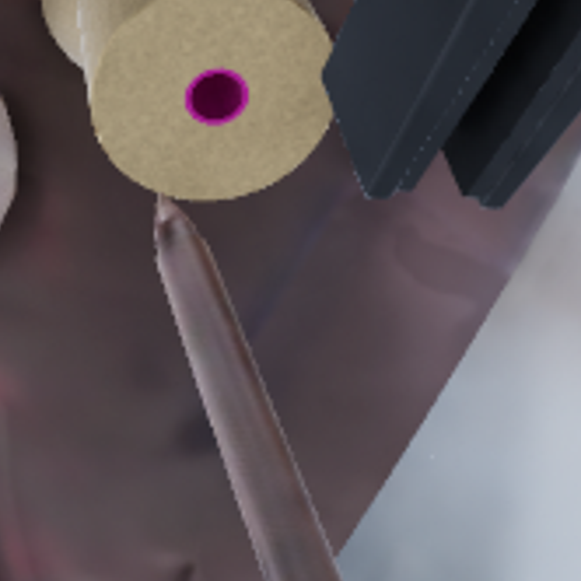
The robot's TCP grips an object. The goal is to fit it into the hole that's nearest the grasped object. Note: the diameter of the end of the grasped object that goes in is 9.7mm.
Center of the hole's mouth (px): (216, 97)
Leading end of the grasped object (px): (160, 193)
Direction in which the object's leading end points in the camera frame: [-0.22, -0.46, 0.86]
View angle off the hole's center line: 31 degrees
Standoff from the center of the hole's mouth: 10 mm
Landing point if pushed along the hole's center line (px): (154, 166)
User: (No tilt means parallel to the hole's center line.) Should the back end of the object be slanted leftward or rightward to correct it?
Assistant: It should be slanted leftward.
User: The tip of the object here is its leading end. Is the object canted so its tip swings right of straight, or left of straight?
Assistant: Left
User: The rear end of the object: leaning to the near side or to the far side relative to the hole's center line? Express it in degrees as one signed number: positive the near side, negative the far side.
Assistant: -1
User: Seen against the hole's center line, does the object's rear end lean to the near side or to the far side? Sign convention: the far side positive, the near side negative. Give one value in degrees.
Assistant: 1
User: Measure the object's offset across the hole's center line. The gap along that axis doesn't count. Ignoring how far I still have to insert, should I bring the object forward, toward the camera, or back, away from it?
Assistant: I should bring it forward.
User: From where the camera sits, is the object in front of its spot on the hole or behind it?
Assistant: behind
